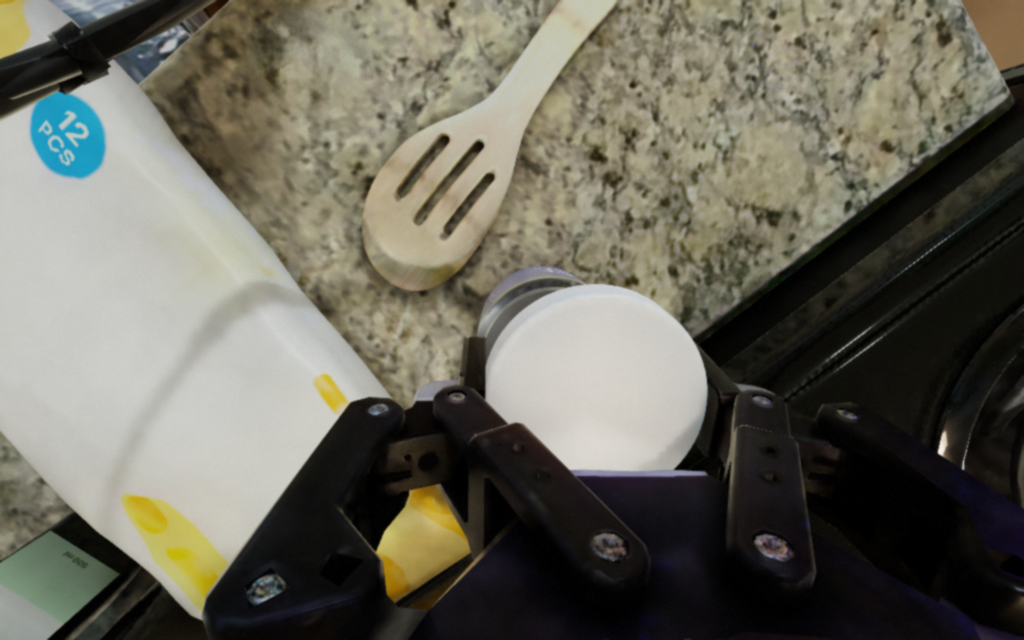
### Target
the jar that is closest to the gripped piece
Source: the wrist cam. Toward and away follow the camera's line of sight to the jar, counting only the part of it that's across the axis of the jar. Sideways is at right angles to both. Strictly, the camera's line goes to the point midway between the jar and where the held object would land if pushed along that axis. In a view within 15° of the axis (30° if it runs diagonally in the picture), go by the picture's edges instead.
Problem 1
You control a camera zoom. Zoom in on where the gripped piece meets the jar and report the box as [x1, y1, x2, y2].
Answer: [350, 160, 760, 570]
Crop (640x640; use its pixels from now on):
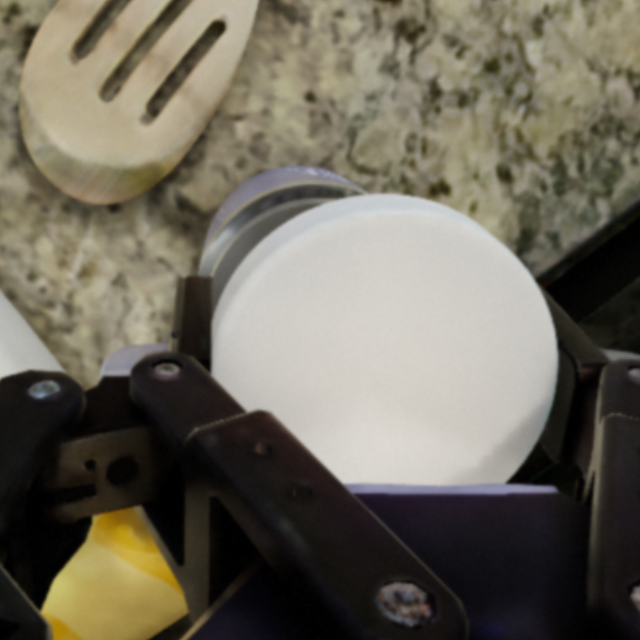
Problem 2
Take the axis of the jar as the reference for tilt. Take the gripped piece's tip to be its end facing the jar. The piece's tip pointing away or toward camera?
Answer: toward
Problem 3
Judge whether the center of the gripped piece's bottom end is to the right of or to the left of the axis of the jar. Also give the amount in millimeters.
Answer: 6.0 mm right
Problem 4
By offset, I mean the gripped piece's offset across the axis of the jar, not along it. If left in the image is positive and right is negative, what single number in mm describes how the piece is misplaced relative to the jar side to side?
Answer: -6.0 mm
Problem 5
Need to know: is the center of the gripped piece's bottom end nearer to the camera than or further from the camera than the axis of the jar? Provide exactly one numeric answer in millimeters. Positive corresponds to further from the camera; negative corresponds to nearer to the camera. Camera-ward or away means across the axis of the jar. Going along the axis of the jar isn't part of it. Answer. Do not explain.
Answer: 0.0
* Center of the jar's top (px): (322, 322)
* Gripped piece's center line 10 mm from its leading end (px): (385, 381)
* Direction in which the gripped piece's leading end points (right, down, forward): [-0.06, -0.26, 0.96]
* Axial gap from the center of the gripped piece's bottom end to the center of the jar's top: 36.8 mm
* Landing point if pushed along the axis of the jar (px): (344, 310)
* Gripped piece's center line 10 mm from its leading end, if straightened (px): (384, 376)
